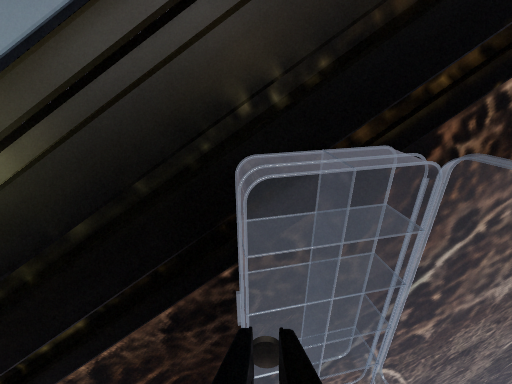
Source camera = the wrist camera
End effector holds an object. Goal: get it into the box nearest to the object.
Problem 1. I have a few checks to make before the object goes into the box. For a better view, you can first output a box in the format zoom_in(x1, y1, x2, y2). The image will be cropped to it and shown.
zoom_in(190, 164, 410, 384)
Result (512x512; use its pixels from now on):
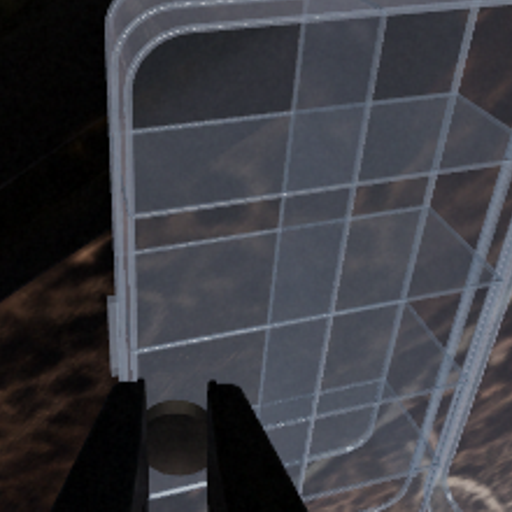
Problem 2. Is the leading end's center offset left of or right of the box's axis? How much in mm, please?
9.8 mm left
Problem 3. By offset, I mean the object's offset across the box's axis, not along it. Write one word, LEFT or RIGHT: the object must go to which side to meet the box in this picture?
RIGHT
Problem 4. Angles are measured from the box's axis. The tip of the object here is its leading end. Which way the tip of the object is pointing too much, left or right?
It points too much to the right.
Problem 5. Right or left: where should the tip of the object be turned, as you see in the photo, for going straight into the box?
left
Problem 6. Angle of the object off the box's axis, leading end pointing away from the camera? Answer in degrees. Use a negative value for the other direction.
12
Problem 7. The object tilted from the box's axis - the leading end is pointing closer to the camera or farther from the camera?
farther
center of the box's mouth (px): (231, 387)
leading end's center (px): (177, 424)
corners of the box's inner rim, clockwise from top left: (137, 353), (328, 316), (311, 417), (139, 455)
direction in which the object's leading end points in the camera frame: [0.05, -0.29, 0.96]
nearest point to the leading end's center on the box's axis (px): (236, 400)
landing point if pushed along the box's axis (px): (174, 411)
